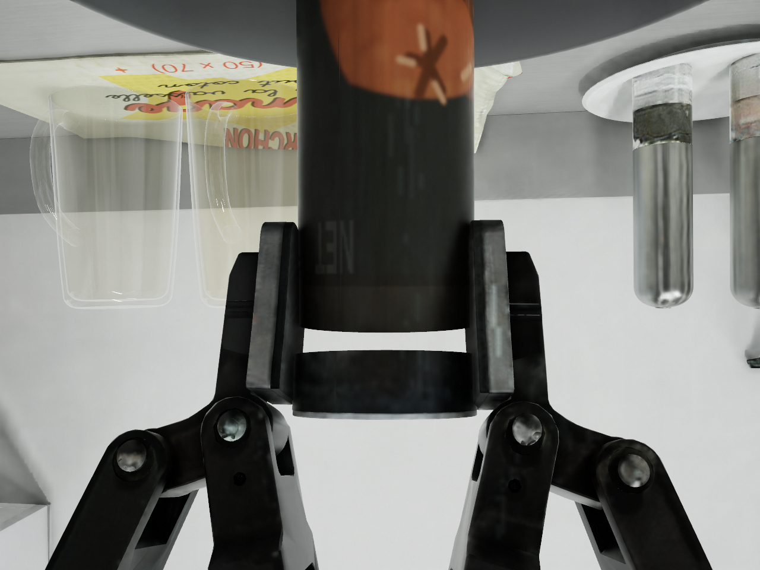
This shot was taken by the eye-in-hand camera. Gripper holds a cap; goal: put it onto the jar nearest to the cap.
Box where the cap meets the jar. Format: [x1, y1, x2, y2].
[200, 130, 580, 510]
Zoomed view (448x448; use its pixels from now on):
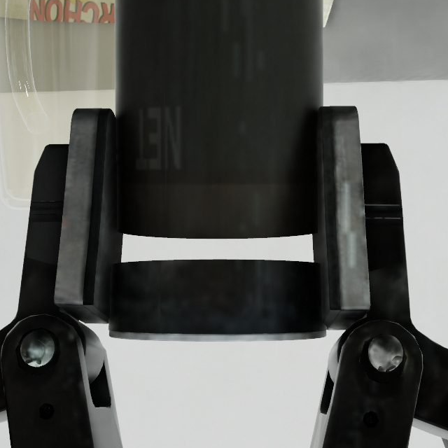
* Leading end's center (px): [217, 265]
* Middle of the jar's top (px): [219, 229]
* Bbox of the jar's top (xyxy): [116, 222, 321, 239]
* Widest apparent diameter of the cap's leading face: 214 px
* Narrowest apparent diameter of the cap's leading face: 12 px
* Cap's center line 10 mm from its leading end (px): [217, 319]
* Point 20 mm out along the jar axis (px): [220, 331]
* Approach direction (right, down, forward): [-0.01, -1.00, -0.01]
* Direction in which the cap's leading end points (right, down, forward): [0.00, -0.99, 0.17]
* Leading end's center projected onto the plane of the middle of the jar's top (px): [217, 231]
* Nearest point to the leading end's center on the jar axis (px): [220, 263]
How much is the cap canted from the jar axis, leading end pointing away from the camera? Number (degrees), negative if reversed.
+10
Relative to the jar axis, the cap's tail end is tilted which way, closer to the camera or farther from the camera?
Closer
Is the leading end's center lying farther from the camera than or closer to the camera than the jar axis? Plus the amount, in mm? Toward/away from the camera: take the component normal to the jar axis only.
Hard to tell from this view: probably between 7 mm closer and 4 mm farther. I'd look again from closer, or from another side.
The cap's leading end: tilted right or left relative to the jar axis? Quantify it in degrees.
0 degrees
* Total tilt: 10 degrees
